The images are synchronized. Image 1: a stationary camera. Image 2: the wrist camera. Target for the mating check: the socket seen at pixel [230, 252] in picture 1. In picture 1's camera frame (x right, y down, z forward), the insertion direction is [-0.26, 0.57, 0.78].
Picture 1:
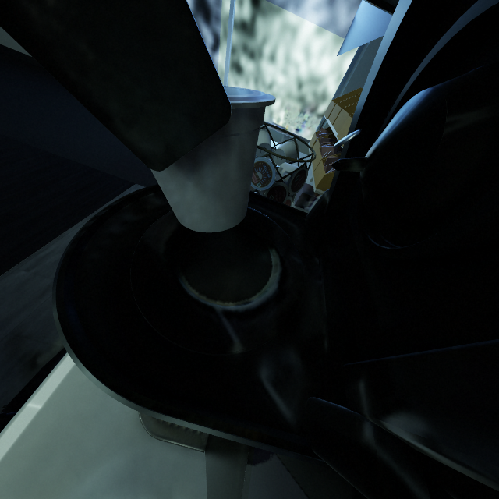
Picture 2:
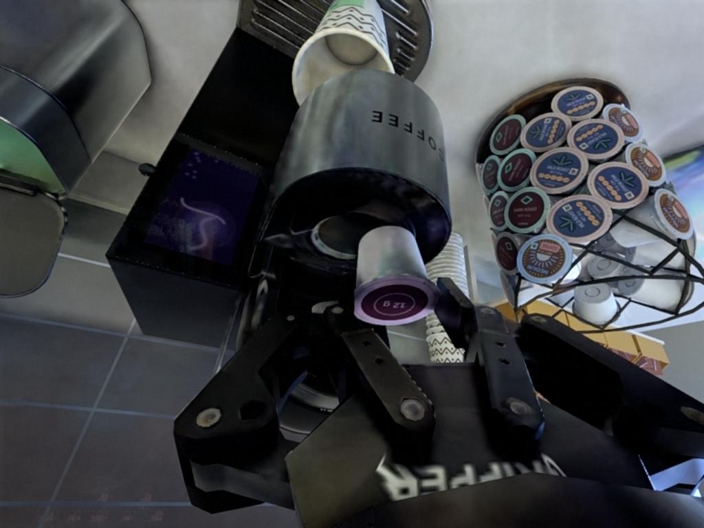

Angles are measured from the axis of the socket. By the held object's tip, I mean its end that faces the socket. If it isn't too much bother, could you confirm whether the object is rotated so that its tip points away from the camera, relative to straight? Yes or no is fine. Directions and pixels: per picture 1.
No
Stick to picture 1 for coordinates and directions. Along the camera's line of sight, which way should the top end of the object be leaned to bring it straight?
Toward the camera
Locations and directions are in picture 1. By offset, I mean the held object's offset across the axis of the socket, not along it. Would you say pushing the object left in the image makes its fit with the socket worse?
Yes
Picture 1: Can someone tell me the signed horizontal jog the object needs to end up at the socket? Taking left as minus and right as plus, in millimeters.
+12.7 mm
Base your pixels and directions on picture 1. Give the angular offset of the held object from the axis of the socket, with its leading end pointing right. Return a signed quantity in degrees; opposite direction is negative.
12
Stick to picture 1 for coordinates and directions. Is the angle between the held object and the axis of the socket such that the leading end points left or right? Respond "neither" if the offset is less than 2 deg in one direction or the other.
Right
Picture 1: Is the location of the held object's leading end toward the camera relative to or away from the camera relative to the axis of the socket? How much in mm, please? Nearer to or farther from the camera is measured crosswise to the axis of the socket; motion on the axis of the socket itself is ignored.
Away, 21.0 mm
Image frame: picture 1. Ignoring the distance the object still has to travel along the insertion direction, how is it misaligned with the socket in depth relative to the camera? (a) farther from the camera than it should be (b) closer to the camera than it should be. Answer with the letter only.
a
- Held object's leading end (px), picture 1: [212, 209]
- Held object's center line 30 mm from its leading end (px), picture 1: [202, 143]
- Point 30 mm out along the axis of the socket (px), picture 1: [244, 205]
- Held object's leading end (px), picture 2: [386, 245]
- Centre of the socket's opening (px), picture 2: [352, 240]
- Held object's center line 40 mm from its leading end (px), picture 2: [393, 297]
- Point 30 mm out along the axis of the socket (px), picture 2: [348, 279]
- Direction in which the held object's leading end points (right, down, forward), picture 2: [-0.02, -0.77, 0.64]
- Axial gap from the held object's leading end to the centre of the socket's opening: 7.2 mm
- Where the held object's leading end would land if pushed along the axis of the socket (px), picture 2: [387, 236]
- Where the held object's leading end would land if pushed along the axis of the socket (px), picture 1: [212, 219]
